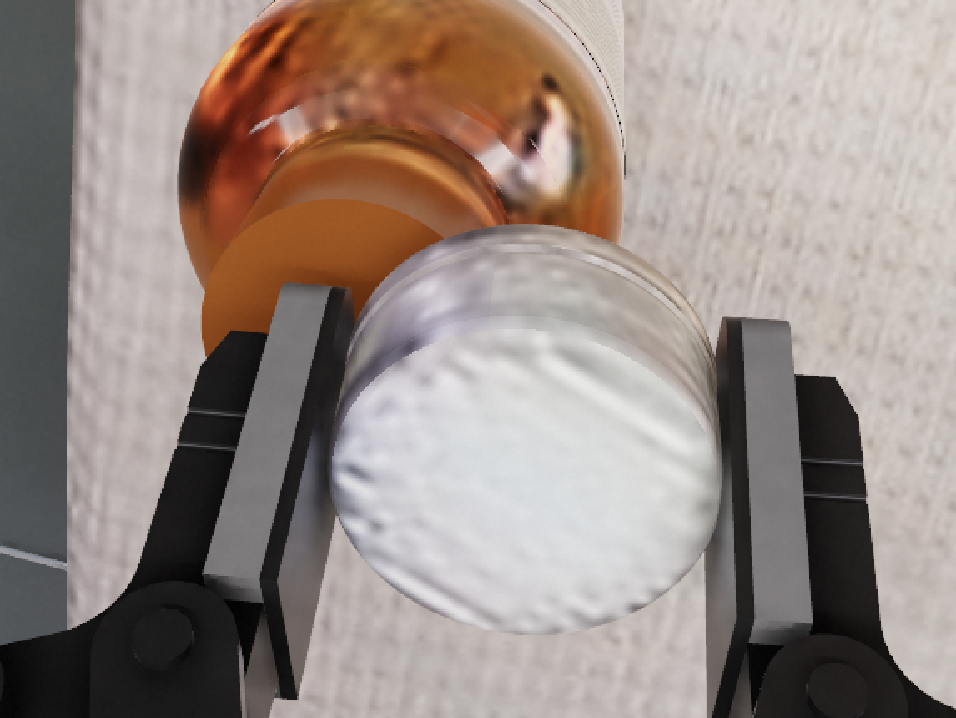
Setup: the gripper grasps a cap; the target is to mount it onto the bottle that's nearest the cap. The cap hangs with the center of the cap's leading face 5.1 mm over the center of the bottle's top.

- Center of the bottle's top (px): [348, 338]
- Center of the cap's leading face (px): [531, 384]
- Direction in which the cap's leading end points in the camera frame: [0.06, -0.49, 0.87]
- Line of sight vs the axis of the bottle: 28.8 degrees
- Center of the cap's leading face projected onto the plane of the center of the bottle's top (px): [535, 363]
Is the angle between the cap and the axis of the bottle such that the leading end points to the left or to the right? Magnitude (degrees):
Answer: 3.0 degrees left
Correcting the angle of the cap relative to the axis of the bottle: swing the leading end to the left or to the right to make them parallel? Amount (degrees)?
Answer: 3.0 degrees right
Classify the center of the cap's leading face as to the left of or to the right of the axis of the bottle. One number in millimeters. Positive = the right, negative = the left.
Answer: 21.1
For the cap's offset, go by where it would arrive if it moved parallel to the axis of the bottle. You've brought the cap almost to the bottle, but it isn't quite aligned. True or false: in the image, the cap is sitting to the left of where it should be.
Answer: False
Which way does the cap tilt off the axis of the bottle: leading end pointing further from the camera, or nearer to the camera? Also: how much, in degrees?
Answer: 6.7 degrees nearer
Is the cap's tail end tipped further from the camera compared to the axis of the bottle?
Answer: Yes
